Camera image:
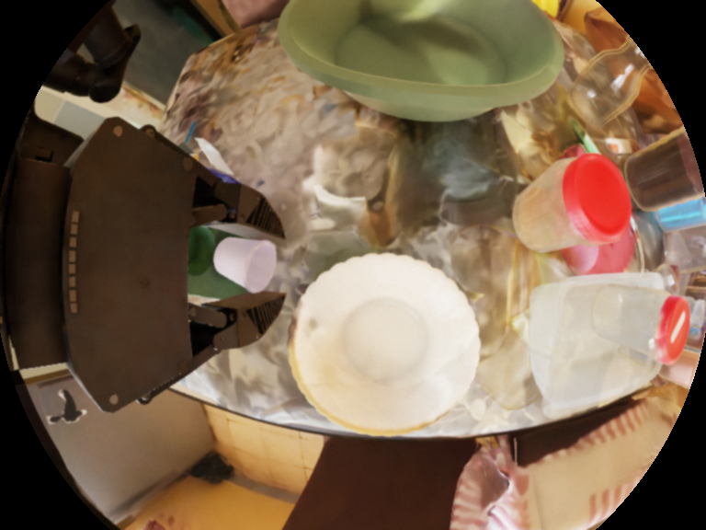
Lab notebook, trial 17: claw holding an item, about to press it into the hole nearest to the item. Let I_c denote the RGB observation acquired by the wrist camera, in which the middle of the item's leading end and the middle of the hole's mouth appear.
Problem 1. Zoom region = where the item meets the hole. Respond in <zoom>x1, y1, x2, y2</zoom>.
<zoom>160, 190, 280, 310</zoom>
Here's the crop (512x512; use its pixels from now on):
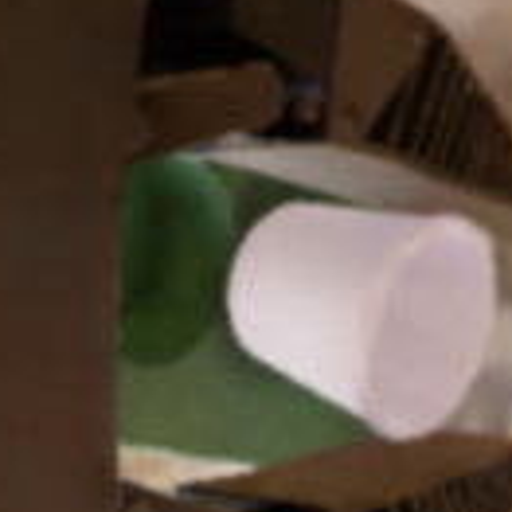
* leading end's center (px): [278, 279]
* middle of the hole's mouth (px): [164, 260]
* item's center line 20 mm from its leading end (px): [357, 305]
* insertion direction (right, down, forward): [-0.97, -0.18, 0.19]
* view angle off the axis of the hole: 44°
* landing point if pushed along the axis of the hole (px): [258, 274]

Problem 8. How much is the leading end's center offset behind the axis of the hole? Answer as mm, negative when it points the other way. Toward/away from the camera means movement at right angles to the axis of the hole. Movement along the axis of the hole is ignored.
26

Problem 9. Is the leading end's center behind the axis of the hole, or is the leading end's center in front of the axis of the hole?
behind
